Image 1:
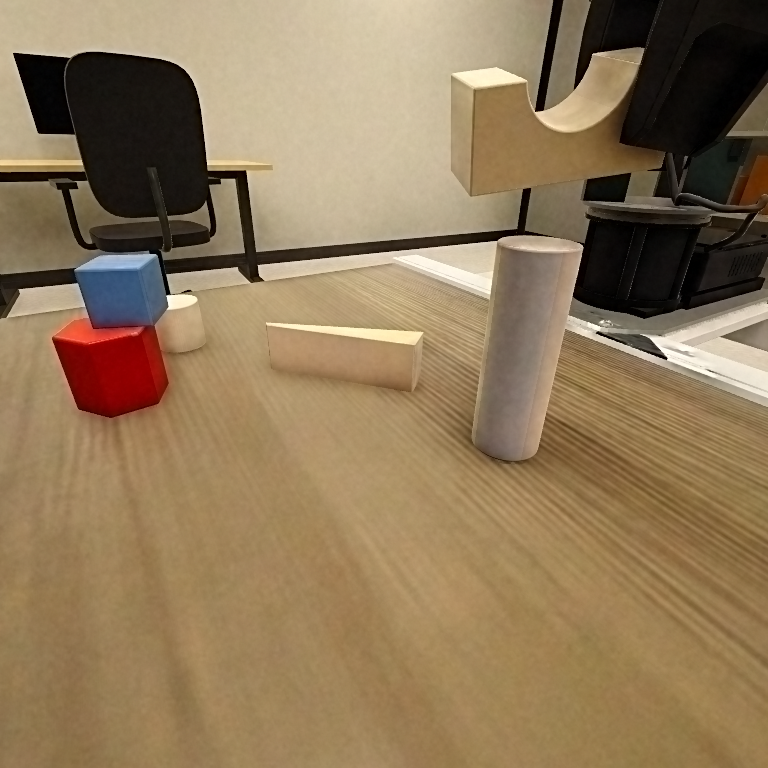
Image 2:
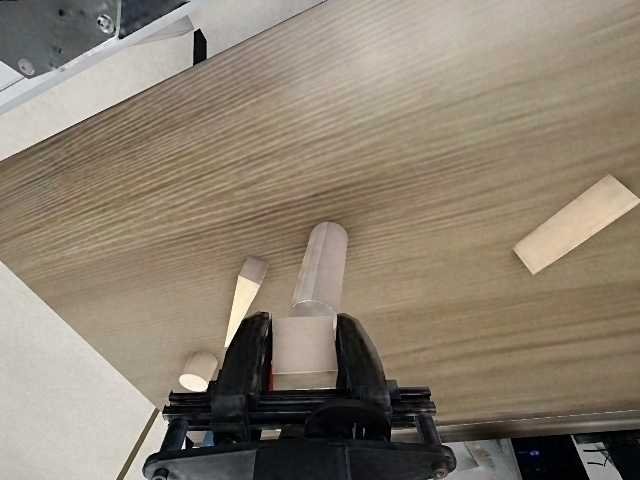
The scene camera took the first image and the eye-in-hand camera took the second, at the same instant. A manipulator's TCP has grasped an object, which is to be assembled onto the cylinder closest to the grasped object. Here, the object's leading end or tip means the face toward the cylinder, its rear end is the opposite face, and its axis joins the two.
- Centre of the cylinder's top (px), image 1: (539, 241)
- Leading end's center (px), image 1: (548, 169)
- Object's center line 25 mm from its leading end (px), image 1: (560, 81)
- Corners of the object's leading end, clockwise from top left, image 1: (450, 170), (616, 145), (662, 168), (470, 197)
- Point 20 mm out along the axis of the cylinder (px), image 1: (550, 180)
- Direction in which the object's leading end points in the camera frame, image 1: [0.11, 0.74, 0.67]
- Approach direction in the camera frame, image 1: [-0.02, 0.88, 0.48]
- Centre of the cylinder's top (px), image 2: (313, 319)
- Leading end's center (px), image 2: (301, 350)
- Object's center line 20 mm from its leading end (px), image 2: (303, 386)
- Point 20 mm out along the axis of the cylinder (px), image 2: (307, 346)
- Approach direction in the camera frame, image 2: [0.14, -0.55, 0.83]
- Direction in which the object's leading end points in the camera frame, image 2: [-0.08, -0.67, 0.73]
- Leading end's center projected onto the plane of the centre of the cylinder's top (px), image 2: (308, 319)
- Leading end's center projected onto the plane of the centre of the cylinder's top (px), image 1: (536, 240)
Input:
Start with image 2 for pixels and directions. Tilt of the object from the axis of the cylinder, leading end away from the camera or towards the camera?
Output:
Towards
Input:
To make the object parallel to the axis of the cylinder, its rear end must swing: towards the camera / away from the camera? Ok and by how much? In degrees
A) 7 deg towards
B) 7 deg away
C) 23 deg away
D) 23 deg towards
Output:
A
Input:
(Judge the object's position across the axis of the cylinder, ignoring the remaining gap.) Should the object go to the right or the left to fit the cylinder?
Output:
It should go to the right.
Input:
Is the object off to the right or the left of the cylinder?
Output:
It's off to the left.
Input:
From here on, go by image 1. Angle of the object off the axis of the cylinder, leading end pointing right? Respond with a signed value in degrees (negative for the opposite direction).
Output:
2
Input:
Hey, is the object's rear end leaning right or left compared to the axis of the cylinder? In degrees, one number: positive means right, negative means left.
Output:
-2
